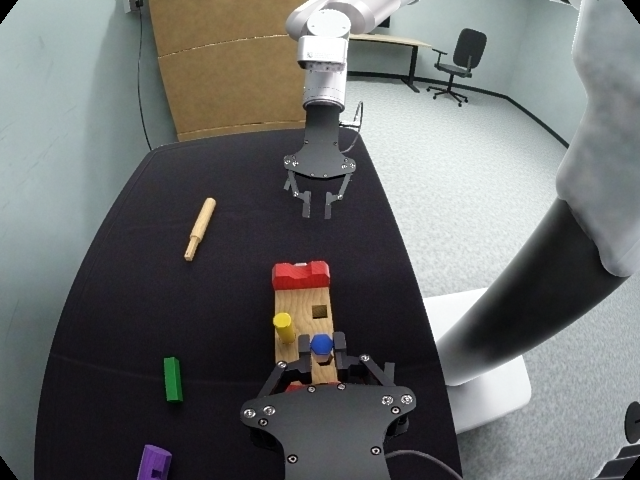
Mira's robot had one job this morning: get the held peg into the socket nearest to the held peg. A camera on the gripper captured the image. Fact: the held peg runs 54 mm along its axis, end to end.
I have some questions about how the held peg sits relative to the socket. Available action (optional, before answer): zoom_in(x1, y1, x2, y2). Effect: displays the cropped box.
zoom_in(270, 290, 370, 390)
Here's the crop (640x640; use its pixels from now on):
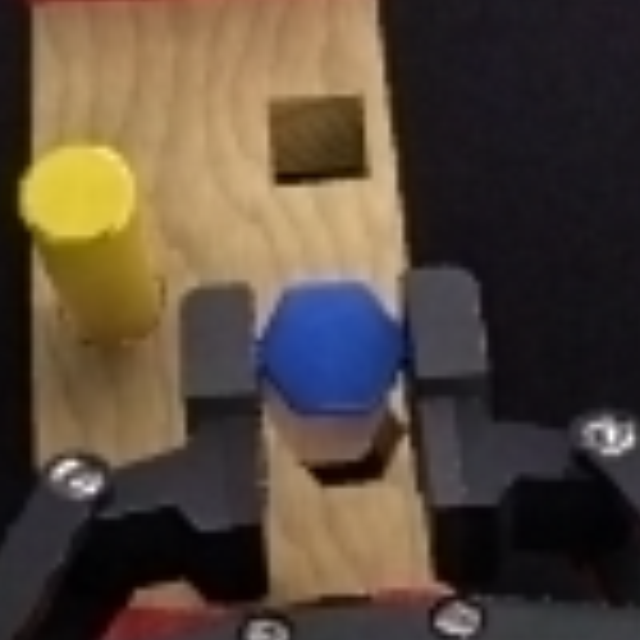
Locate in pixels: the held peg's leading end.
[326, 410]
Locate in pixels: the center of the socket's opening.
[346, 435]
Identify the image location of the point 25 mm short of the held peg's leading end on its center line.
[328, 384]
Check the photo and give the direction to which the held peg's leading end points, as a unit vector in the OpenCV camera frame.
[0.00, 0.53, 0.85]
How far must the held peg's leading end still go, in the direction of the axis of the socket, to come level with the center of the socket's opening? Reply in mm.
Unclear from this far: about 10 to 37 mm. A closer look would help.
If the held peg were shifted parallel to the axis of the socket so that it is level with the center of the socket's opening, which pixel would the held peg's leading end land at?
[326, 447]
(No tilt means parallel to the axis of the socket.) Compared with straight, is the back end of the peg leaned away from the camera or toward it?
Toward the camera
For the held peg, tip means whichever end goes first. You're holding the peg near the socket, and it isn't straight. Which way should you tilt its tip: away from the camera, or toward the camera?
toward
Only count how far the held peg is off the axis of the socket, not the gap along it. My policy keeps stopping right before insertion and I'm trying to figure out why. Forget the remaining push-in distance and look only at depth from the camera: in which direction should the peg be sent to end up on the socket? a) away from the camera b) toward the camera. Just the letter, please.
a
